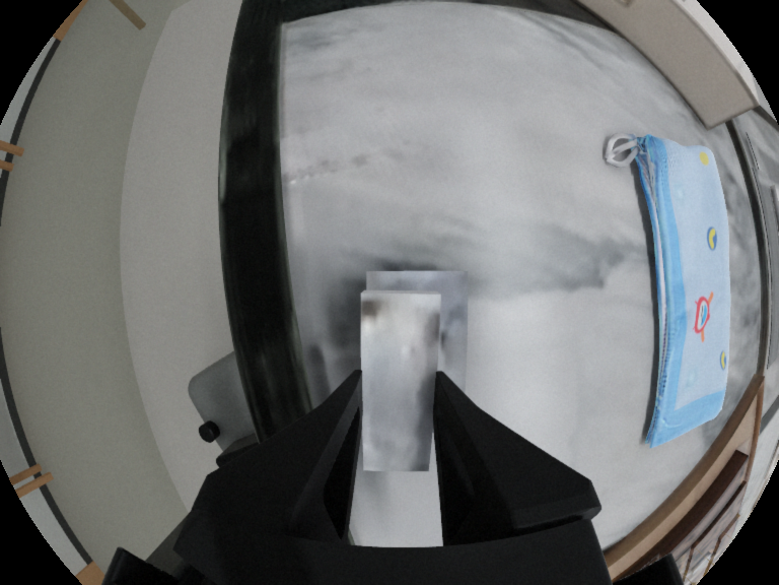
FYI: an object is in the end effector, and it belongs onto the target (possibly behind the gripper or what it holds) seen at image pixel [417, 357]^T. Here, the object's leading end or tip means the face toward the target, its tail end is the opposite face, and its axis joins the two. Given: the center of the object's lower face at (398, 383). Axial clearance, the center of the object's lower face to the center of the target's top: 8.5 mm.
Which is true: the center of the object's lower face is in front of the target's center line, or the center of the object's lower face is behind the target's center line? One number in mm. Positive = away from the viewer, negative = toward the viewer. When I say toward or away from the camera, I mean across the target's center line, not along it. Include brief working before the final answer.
Leading end at (398, 383), target at (417, 357)
Gap along the axis ≈ 8.5 mm
Pushed straight on, it lands at (398, 377)
Its miss has a component of 16.8 px away from the viewer
Scale that way ≈ 2.12 px/mm
Offset = 16.8 / 2.12 = 7.9 mm
So: +7.9

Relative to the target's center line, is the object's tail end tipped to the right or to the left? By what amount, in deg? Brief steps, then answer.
Leading end at (398, 383)
10 mm back along its center line: (398, 393)
If it were straight, that would be at (398, 391)
The difference has a component of 0.5 px to the left
At about 2.54 px/mm, that's 0.5 / 2.54 = 0.2 mm
Its tail end leans asin(0.2 / 10) = 1° that way, so its leading end points to the right
So: Left, 1°

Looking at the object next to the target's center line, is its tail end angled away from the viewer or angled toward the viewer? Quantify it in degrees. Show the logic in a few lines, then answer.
If it were straight, the object would be seen about 19° from end-on
It's seen about 24° from end-on
Its tail end leans 24 - 19 = 5° away from the viewer, so its leading end points toward the viewer
So: Away, 5°

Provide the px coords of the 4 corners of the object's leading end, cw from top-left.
(364, 289), (436, 291), (426, 456), (366, 455)

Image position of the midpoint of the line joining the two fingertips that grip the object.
(398, 382)

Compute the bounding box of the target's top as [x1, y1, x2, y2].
[365, 270, 468, 433]

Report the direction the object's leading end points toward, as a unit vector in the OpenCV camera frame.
[0.02, -0.10, 0.99]

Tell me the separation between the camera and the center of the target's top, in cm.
13.2 cm

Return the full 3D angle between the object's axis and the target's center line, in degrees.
5°
